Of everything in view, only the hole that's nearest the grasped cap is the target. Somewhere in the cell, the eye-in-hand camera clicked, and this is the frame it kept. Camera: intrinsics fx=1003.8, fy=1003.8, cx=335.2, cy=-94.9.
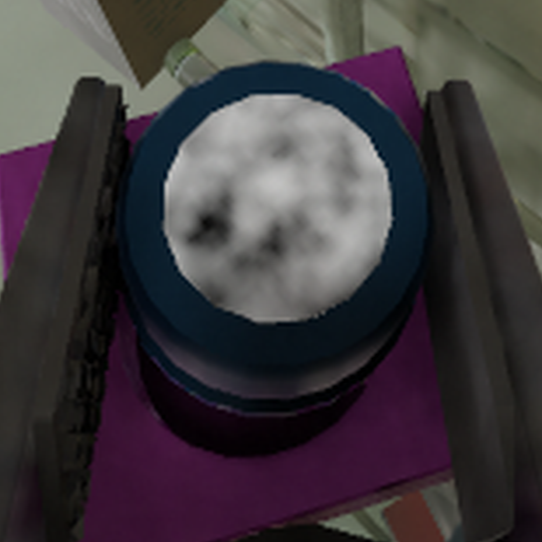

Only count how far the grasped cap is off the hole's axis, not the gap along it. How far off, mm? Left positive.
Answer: -5.3 mm

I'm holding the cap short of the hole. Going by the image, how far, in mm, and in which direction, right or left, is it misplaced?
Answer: 5.3 mm, right

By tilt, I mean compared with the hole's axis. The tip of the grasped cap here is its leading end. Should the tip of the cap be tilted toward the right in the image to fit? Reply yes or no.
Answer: yes

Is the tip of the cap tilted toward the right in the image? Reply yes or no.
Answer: no

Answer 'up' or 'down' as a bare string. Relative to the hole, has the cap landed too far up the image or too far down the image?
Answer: up

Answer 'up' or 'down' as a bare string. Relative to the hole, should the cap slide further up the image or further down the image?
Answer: down

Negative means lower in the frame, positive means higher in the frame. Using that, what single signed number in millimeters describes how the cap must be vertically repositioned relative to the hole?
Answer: -1.3 mm
